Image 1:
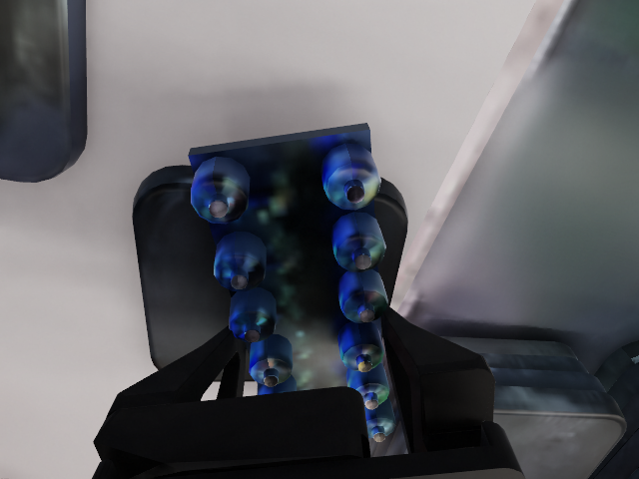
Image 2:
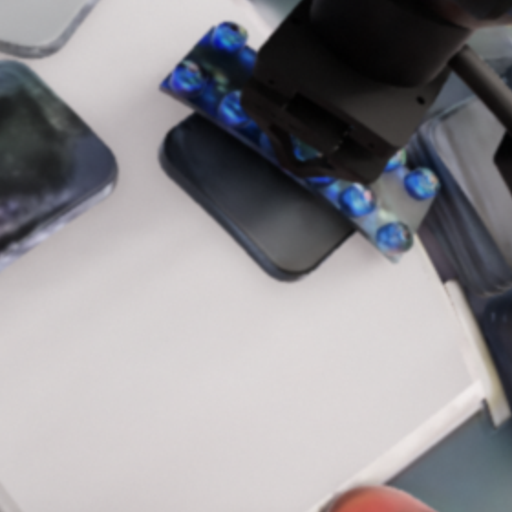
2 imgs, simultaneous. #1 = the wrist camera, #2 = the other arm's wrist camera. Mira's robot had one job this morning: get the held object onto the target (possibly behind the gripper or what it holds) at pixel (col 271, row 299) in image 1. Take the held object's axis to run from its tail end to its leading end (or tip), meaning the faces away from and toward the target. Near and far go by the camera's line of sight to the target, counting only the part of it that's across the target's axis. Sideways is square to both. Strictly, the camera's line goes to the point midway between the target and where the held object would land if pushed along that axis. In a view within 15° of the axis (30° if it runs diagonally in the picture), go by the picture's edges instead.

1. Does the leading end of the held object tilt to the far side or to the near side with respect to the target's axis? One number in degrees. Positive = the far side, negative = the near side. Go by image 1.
-2.2
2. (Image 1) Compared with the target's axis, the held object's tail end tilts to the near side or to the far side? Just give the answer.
far side
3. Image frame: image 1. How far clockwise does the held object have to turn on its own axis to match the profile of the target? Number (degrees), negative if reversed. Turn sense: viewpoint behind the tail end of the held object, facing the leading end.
12.3
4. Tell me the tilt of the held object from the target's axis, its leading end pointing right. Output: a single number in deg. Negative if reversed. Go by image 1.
0.3
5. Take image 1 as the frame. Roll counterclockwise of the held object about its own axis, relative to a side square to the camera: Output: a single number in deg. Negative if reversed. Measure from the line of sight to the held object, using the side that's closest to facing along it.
3.0
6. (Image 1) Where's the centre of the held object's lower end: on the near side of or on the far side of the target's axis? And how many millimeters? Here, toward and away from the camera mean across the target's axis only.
near side, 0.4 mm
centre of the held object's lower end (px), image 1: (309, 308)
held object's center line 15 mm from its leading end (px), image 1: (311, 333)
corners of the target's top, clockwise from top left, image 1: (125, 180), (417, 193), (373, 382), (153, 384)
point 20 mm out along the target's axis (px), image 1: (271, 329)
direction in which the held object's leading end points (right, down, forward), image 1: [-0.09, -0.58, 0.81]
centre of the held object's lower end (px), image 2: (307, 138)
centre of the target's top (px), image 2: (288, 160)
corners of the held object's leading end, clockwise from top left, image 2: (211, 30), (429, 198), (393, 264), (158, 89)
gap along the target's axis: 8.9 mm
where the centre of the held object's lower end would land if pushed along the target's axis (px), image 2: (302, 144)
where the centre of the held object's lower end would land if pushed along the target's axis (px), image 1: (307, 296)
